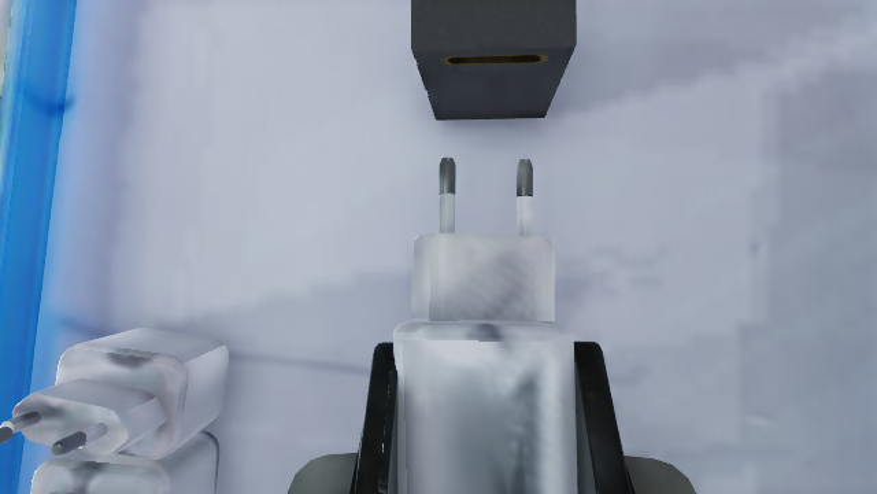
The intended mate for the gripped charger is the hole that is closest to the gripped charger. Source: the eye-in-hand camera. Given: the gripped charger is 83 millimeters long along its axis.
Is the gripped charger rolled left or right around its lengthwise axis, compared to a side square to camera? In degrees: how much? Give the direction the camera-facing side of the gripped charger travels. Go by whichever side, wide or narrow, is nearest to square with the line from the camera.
Right, 6°

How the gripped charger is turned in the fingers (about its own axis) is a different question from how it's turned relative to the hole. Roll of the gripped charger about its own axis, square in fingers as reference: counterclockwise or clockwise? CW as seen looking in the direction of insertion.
Clockwise

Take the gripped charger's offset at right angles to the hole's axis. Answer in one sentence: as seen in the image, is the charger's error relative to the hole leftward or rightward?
Its error is leftward.

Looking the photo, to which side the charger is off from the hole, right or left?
Left

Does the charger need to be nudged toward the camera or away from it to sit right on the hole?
Away from it

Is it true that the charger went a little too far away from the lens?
No

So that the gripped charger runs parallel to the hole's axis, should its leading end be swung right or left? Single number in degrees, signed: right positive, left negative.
-1

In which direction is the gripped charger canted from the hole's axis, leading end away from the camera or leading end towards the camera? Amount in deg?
Away, 6°

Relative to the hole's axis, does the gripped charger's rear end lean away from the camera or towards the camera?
Towards
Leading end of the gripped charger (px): [486, 157]
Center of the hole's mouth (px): [494, 59]
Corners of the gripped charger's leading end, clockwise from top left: [440, 154], [533, 157], [530, 160], [439, 158]
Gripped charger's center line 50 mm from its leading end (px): [484, 372]
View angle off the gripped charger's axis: 75°
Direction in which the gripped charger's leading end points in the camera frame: [0.01, -0.99, 0.11]
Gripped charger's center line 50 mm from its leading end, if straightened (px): [487, 369]
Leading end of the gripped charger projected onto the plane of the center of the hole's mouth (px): [485, 46]
